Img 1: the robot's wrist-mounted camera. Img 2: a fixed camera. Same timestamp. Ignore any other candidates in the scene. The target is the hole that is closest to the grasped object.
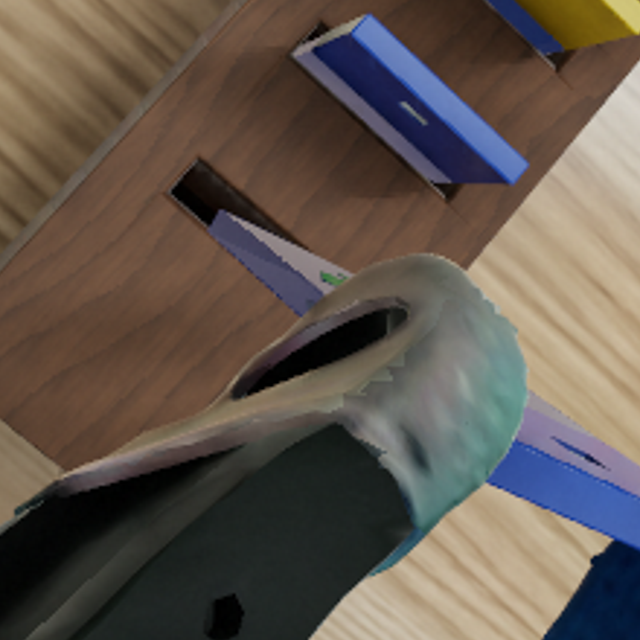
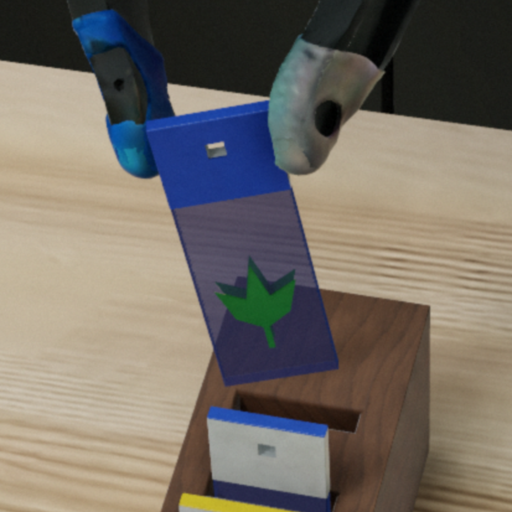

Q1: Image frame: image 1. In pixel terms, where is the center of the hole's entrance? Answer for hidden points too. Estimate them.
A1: (265, 247)
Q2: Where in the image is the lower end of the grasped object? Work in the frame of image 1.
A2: (305, 264)
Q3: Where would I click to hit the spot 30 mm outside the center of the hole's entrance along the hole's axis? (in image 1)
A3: (312, 262)
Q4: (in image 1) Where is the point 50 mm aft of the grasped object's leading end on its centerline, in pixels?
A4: (473, 398)
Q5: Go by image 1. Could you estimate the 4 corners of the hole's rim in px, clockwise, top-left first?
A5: (198, 154), (362, 300), (330, 338), (164, 193)
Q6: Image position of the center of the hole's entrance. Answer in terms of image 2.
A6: (296, 411)
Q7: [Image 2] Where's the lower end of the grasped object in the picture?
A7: (281, 373)
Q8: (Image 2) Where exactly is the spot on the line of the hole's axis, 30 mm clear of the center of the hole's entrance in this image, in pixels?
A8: (292, 325)
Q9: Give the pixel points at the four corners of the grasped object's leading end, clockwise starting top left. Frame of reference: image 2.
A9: (224, 377), (338, 359), (338, 369), (224, 387)
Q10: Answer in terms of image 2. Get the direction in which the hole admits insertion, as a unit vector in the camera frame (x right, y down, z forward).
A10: [0.08, 0.62, 0.78]
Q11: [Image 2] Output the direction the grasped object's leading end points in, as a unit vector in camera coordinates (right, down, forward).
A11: [0.24, 0.68, 0.69]
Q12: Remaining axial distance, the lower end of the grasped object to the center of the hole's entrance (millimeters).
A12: 13 mm
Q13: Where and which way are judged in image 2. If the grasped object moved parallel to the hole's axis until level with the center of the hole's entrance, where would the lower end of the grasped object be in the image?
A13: (283, 411)
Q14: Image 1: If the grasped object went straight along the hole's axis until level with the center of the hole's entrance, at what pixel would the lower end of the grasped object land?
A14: (284, 258)
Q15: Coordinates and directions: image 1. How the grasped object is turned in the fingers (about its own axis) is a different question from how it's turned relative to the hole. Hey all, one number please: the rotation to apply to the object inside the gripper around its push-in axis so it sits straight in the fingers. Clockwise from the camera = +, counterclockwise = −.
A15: 15°
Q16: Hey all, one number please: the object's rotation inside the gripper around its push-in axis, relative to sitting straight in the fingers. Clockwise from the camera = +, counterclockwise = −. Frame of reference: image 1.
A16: -15°
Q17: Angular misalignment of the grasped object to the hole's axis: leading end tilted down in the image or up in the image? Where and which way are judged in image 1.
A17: Up
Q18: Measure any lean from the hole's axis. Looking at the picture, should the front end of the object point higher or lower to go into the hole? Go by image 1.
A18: lower
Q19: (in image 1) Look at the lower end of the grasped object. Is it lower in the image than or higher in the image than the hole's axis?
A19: Lower
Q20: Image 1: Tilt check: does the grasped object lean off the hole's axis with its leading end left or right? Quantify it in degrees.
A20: Left, 6 degrees
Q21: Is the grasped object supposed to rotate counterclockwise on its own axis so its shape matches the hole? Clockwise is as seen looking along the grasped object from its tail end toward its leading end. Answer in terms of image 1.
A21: No
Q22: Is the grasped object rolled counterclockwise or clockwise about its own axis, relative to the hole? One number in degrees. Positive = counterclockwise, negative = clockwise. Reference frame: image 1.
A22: 15
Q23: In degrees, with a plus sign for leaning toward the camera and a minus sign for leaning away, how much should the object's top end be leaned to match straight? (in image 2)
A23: +6°
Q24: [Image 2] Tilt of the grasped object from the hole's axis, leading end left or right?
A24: Right
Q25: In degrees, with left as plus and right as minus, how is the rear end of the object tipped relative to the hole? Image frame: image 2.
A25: +9°
